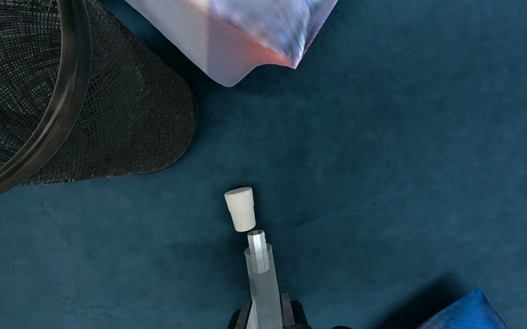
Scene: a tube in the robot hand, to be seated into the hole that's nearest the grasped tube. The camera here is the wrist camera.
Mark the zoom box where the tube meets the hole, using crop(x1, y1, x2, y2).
crop(210, 210, 310, 310)
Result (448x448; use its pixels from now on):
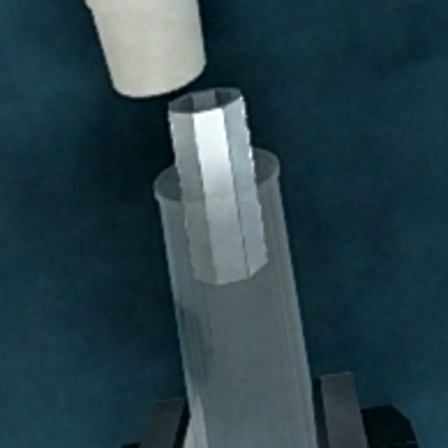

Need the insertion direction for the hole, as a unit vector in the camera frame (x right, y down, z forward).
[-0.20, -0.98, -0.04]

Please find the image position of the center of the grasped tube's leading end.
(204, 100)

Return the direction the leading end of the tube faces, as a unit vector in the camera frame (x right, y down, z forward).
[-0.16, -0.98, 0.10]

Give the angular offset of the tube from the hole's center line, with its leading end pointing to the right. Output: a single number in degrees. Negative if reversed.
3

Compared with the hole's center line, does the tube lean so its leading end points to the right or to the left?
Right

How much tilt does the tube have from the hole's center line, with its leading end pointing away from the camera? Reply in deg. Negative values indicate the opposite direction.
8

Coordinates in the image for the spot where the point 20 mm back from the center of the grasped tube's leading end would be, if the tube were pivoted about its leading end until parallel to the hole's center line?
(230, 221)

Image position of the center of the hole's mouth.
(160, 76)

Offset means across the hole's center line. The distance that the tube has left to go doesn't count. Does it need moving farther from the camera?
Yes.

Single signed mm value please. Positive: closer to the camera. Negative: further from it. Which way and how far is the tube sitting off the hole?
2.4

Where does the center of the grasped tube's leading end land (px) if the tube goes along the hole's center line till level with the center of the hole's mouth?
(199, 71)
